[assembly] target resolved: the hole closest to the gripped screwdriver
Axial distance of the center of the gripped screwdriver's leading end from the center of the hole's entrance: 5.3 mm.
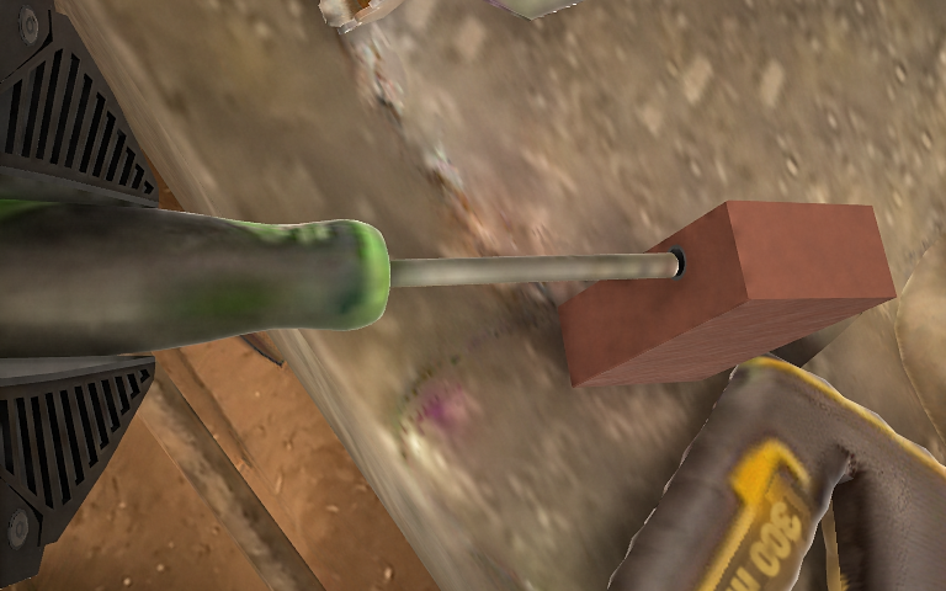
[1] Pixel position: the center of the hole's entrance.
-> [675, 262]

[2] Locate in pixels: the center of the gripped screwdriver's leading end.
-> [673, 265]

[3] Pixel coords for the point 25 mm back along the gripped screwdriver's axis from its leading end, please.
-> [575, 265]

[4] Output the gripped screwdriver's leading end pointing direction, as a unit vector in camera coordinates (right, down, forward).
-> [0.92, -0.01, 0.39]

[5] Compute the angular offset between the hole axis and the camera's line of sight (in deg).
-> 53

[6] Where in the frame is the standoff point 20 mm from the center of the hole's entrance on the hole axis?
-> [603, 262]

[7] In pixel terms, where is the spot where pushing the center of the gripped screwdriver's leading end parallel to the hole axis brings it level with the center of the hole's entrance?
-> [692, 265]

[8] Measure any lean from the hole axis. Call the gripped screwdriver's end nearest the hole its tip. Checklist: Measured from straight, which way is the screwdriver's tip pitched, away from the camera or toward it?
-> The tip is pitched 4° toward the camera.

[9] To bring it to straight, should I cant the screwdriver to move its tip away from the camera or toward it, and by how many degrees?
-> Tip away from the camera, 4°

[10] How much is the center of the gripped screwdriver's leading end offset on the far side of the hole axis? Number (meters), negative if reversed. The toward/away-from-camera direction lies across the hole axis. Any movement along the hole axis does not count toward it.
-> -0.0061

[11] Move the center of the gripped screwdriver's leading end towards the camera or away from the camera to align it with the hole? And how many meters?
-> 0.0061 m away

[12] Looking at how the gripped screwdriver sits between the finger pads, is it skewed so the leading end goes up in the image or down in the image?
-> up

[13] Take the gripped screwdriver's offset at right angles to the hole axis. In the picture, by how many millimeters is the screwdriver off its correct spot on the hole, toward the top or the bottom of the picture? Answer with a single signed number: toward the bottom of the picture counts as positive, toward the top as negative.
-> +0.7 mm

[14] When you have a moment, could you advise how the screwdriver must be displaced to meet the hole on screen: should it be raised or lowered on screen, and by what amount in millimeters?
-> Raised, 0.7 mm

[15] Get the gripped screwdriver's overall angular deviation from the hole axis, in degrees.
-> 4
